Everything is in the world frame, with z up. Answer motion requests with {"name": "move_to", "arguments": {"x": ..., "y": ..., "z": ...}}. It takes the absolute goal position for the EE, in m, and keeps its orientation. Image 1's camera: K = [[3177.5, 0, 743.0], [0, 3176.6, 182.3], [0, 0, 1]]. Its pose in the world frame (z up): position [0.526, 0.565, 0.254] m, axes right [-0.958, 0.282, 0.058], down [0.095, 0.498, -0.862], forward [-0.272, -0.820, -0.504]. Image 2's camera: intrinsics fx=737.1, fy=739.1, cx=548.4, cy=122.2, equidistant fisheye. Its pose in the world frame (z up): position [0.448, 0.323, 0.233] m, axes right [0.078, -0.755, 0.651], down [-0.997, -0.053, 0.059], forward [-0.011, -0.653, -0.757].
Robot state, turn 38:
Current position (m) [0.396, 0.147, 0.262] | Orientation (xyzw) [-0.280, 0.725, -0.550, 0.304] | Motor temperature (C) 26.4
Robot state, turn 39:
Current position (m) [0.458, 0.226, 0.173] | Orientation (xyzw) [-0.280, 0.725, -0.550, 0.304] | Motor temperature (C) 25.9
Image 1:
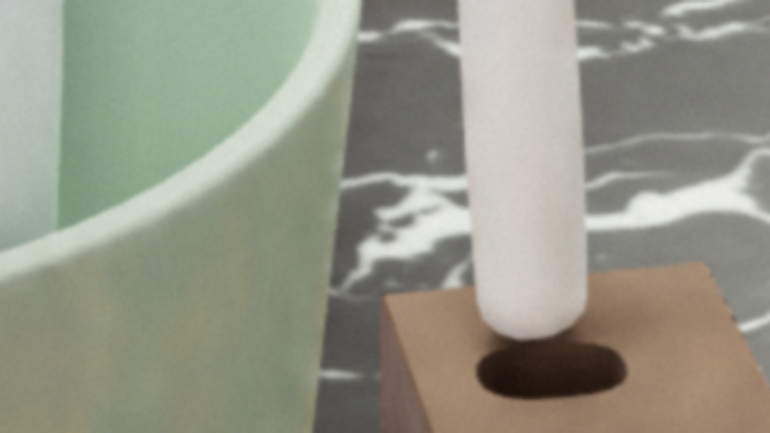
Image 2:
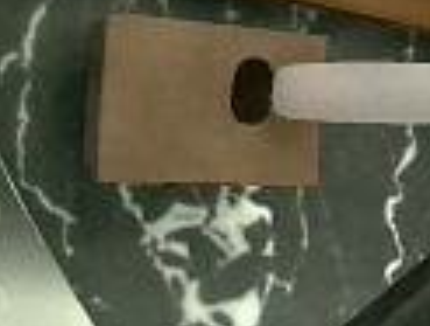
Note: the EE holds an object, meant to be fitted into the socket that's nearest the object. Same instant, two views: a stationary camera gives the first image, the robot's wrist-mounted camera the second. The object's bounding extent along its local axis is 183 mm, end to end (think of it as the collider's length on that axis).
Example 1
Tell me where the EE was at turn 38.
[0.396, 0.147, 0.262]
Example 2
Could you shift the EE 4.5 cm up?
{"name": "move_to", "arguments": {"x": 0.458, "y": 0.226, "z": 0.218}}
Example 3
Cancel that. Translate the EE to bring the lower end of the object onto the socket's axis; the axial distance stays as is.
{"name": "move_to", "arguments": {"x": 0.458, "y": 0.233, "z": 0.173}}
